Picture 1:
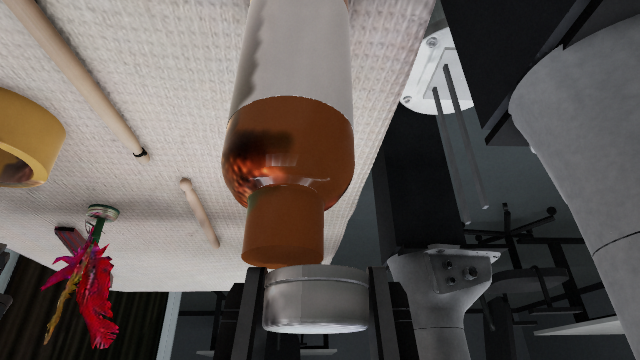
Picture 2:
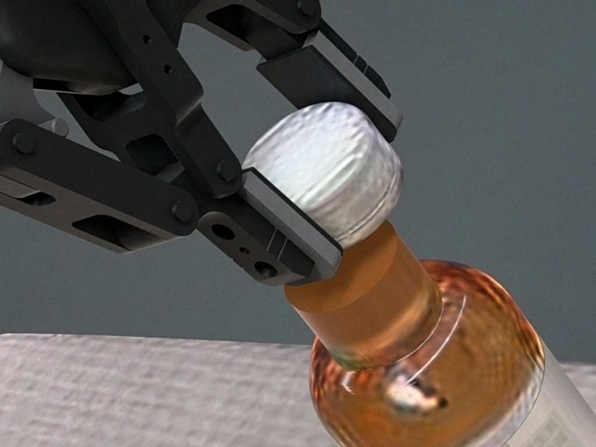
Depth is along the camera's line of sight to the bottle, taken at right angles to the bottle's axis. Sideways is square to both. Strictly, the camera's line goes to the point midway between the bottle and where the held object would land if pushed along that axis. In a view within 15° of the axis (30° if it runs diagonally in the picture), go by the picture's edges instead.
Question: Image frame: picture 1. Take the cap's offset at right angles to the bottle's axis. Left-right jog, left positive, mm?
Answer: 14.0 mm
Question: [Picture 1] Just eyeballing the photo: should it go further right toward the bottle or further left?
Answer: It should go further left.
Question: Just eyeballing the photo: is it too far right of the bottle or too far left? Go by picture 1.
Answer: It's too far right.
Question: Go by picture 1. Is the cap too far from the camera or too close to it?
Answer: Too close to the camera, by 3.8 mm.
